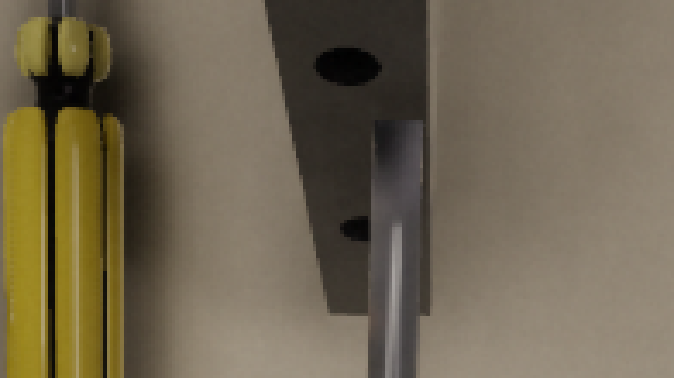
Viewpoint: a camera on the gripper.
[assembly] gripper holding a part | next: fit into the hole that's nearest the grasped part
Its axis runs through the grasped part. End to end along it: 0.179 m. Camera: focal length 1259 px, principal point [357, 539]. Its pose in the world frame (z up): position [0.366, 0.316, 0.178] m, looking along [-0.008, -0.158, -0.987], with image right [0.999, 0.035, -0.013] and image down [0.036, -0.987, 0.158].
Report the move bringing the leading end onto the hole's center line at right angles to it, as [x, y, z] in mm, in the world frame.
[-5.2, 0.7, 1.8]
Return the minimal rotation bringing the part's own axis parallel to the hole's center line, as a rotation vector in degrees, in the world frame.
[-7, 0, -1]
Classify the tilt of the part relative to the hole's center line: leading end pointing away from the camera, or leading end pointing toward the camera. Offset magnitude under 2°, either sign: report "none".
Toward
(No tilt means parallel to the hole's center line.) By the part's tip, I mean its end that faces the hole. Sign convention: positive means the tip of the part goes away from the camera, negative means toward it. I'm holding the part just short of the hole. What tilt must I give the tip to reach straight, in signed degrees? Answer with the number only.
7
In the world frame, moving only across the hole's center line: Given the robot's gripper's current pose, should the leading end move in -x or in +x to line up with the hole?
-x
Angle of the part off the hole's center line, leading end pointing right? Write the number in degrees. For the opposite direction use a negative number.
-1
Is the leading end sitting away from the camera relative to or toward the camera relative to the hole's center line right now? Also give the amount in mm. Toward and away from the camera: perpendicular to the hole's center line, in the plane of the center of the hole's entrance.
Away, 1.8 mm
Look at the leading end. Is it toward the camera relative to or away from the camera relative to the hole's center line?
Away
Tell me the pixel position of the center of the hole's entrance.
[347, 66]
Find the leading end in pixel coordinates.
[397, 122]
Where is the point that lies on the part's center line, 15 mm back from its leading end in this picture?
[394, 266]
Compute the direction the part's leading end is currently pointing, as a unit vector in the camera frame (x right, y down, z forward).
[0.02, -0.99, 0.10]
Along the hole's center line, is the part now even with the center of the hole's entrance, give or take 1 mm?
No
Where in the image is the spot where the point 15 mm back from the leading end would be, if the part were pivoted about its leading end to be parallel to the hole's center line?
[393, 259]
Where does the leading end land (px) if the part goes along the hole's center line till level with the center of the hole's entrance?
[399, 79]
